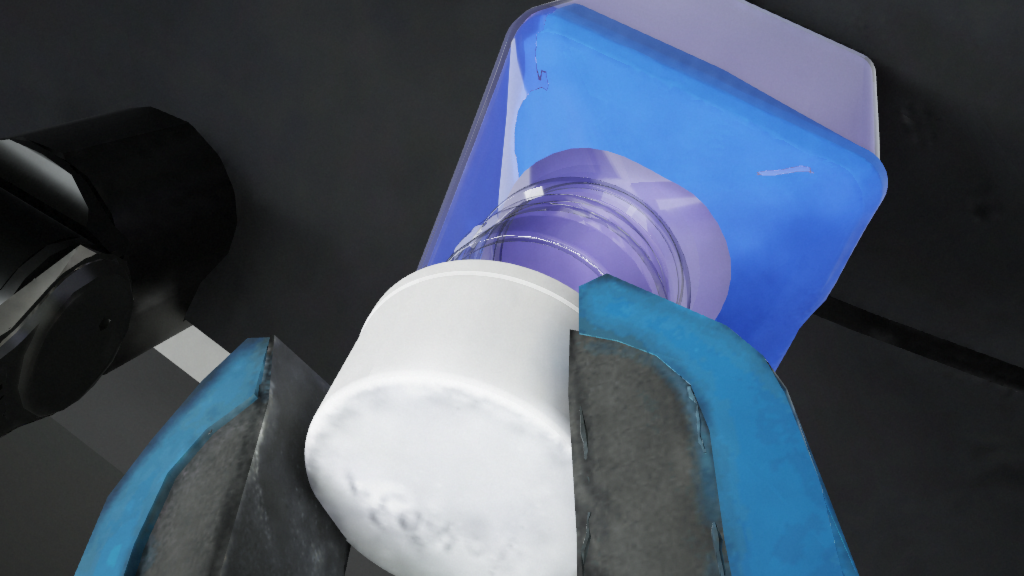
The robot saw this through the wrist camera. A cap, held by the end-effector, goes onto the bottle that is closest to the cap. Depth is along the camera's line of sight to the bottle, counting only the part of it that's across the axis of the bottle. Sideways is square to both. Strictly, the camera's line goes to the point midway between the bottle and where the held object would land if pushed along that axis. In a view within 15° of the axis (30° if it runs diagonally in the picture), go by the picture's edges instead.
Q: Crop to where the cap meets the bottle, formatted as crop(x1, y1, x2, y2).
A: crop(310, 60, 800, 550)
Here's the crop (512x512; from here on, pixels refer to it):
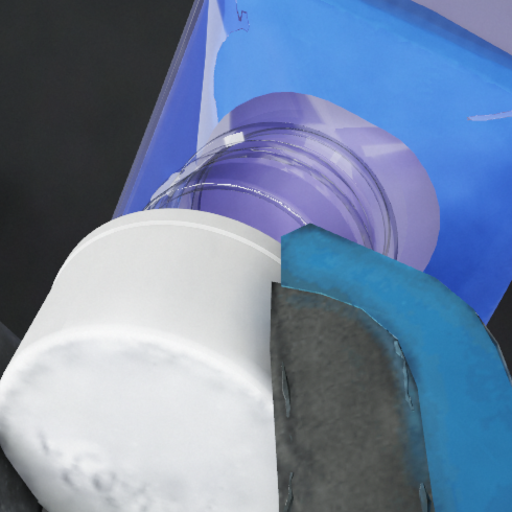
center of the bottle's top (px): (227, 289)
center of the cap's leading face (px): (196, 335)
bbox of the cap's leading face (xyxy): [55, 207, 345, 444]
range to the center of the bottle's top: 14.4 cm
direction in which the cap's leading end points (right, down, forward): [0.25, -0.55, 0.80]
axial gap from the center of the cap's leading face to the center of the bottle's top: 10 mm
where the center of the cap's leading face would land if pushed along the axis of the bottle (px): (220, 305)
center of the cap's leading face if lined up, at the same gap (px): (203, 318)
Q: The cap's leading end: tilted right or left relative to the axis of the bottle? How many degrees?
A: left, 11°
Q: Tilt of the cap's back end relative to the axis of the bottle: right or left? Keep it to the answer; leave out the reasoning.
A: right
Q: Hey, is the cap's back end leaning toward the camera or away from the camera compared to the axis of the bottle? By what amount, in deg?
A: away, 8°
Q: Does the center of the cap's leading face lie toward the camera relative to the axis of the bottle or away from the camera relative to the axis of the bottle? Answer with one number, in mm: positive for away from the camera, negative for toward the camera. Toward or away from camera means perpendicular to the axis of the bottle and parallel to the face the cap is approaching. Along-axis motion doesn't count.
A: +3
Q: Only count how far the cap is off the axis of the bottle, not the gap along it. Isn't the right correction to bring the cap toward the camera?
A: Yes
